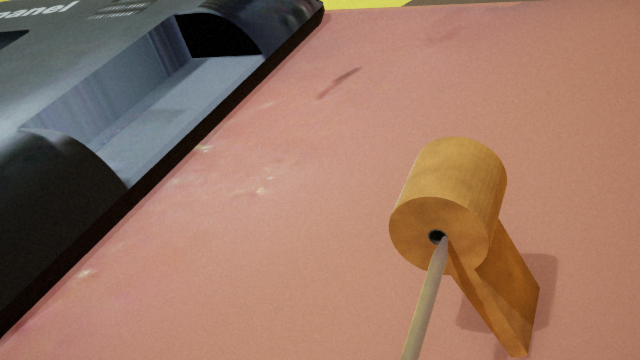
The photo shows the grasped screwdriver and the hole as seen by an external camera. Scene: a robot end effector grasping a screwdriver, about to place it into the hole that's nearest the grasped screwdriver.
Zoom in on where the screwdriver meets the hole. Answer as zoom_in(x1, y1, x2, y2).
zoom_in(360, 210, 470, 320)
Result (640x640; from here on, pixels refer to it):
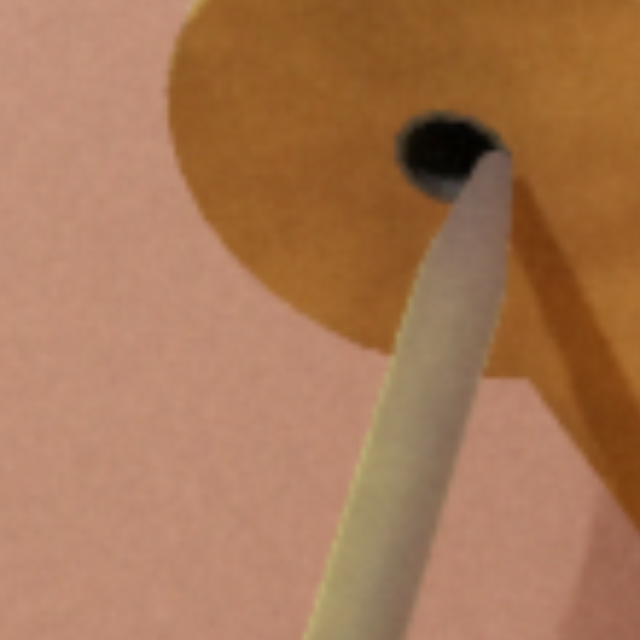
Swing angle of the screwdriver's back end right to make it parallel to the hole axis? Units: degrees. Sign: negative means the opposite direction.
-2
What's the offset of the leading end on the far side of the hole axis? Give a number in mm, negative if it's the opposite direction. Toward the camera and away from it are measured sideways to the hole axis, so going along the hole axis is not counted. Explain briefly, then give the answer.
Leading end at [497, 162], hole at [452, 158]
Gap along the axis ≈ 0.2 mm
Pushed straight in, it lands at [498, 160]
Its miss has a component of 13.1 px towards the camera
Scale that way ≈ 15.28 px/mm
Offset = 13.1 / 15.28 = 0.9 mm
So: -0.9
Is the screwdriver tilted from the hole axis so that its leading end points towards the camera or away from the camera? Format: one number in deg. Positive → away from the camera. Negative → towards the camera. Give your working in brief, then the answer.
If it were straight, the screwdriver would be seen about 42° from end-on
It's seen about 45° from end-on
Its back end leans 45 - 42 = 3° away from the camera, so its leading end points towards the camera
So: -3
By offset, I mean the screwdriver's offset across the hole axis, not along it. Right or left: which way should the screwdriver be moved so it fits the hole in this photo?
left
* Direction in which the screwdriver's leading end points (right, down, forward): [0.32, -0.62, 0.71]
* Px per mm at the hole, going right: 20.9
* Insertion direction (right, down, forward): [0.34, -0.58, 0.74]
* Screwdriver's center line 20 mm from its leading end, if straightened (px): [400, 447]
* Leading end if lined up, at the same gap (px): [452, 160]
